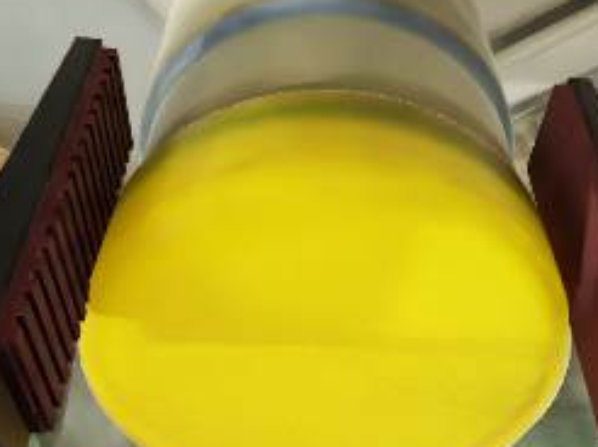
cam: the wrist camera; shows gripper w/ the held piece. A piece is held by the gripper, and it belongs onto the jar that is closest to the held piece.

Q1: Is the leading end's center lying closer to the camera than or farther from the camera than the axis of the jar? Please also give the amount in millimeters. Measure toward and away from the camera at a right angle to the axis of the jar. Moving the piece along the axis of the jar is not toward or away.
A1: 1.2 mm farther
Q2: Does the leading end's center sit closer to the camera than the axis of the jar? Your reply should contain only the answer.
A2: No
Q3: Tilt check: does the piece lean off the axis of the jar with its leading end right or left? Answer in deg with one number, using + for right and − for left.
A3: 1
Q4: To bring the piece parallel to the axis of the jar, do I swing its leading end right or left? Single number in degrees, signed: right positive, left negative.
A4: -1
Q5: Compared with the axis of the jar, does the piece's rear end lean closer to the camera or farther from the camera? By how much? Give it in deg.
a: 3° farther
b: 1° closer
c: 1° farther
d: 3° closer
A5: d
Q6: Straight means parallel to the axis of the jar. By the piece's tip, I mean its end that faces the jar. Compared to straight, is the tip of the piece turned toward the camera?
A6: No
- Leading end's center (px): [330, 287]
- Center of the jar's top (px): [331, 254]
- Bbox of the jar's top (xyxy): [129, 78, 527, 372]
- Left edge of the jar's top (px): [132, 256]
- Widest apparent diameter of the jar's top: 398 px
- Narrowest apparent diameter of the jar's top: 294 px
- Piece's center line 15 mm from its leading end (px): [330, 338]
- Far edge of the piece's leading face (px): [333, 416]
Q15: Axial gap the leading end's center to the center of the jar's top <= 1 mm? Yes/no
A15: No
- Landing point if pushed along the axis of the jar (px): [329, 258]
